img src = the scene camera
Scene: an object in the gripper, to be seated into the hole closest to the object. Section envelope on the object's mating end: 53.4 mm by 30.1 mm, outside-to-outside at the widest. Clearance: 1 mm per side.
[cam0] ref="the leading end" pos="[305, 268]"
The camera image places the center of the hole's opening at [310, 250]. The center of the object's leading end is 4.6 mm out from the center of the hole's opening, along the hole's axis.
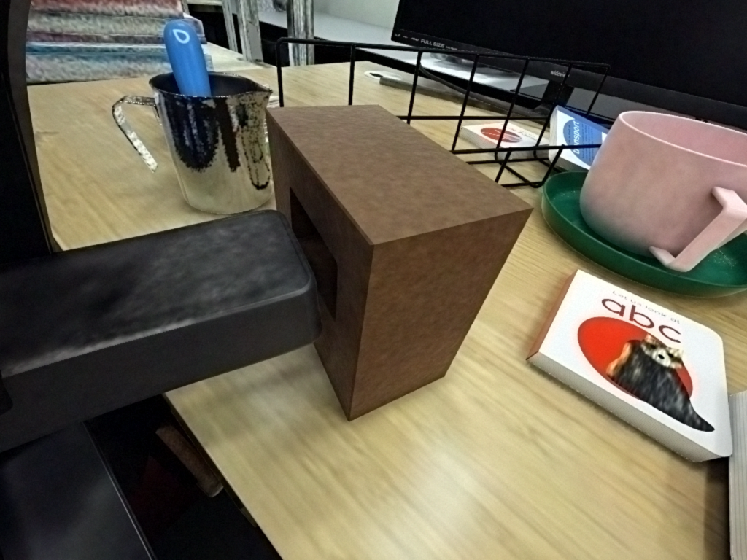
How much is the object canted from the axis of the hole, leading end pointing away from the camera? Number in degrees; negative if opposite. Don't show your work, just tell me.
-4
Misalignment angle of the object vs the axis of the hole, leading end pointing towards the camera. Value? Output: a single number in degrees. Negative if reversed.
+4
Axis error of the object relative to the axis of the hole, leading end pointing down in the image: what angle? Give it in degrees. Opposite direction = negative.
-1
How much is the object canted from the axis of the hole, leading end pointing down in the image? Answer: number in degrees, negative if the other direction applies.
-1
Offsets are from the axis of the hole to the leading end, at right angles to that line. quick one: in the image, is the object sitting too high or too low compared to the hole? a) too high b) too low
b
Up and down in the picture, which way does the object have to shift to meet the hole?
Up
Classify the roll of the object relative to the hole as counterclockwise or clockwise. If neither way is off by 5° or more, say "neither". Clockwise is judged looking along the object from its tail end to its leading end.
neither
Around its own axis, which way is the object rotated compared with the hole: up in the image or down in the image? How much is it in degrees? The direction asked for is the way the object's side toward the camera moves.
1° up
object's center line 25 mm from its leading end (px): [239, 285]
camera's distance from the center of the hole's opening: 13.1 cm
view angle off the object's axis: 82°
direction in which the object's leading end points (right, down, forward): [0.90, -0.27, 0.34]
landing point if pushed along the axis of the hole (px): [316, 265]
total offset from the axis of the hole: 7.2 mm
